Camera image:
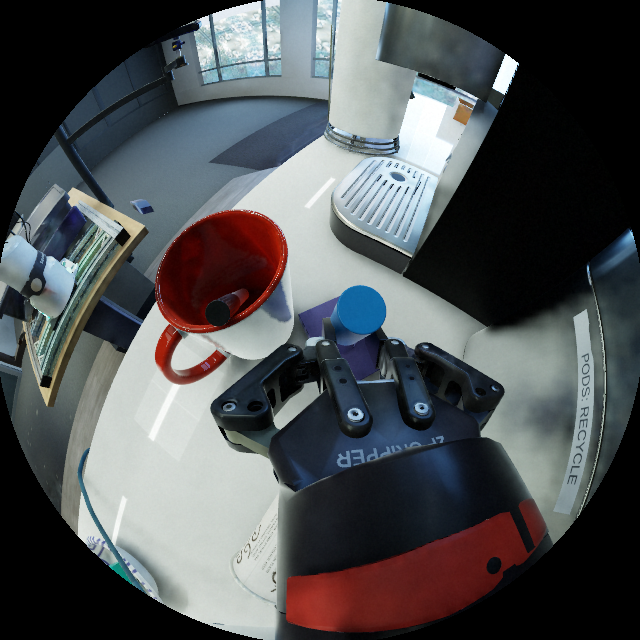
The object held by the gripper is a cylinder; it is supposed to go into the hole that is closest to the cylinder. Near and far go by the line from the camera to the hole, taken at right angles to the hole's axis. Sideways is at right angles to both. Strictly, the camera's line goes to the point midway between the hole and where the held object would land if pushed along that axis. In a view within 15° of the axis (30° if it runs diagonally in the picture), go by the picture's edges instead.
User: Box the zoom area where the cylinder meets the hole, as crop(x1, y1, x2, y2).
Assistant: crop(270, 250, 400, 380)
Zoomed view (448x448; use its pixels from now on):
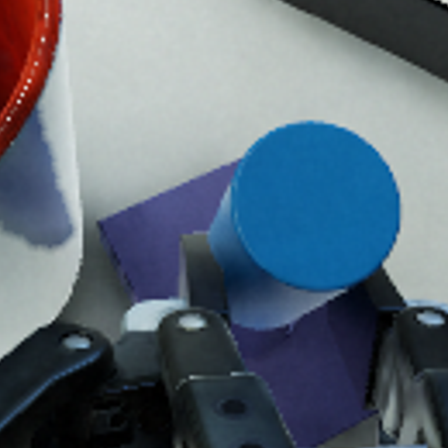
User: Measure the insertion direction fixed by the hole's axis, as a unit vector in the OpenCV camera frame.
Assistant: [-0.04, 0.35, 0.94]
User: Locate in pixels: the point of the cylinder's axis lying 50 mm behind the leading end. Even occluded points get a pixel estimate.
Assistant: (305, 217)
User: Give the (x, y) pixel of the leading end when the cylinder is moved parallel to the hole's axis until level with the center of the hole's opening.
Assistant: (247, 294)
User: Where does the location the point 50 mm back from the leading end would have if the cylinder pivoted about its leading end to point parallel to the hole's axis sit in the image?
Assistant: (299, 179)
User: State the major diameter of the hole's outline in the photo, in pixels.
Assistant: 115 px
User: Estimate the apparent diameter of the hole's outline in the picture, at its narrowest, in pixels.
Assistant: 109 px
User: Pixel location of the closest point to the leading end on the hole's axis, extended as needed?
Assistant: (253, 277)
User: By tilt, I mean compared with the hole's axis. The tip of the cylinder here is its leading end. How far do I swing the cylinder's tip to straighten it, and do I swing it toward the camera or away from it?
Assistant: 7°, toward the camera
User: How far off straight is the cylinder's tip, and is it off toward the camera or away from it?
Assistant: 7°, away from the camera
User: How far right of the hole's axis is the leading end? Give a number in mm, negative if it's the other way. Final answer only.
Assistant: 0.6
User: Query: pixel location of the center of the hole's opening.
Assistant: (241, 302)
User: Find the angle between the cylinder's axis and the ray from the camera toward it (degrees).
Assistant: 14 deg
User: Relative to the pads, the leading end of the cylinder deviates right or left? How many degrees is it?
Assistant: Left, 1 deg
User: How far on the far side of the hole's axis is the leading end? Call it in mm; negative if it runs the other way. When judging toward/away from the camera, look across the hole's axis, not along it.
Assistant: 2.8
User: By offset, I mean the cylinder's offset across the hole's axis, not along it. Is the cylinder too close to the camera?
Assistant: No.
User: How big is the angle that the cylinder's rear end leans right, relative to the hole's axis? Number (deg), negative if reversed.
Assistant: 4
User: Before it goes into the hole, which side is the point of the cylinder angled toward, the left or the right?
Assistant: It's angled toward the left.
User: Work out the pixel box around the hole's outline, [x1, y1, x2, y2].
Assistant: [184, 248, 298, 358]
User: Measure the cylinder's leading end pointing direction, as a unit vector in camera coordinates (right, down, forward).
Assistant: [-0.05, 0.21, 0.98]
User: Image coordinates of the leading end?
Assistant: (260, 268)
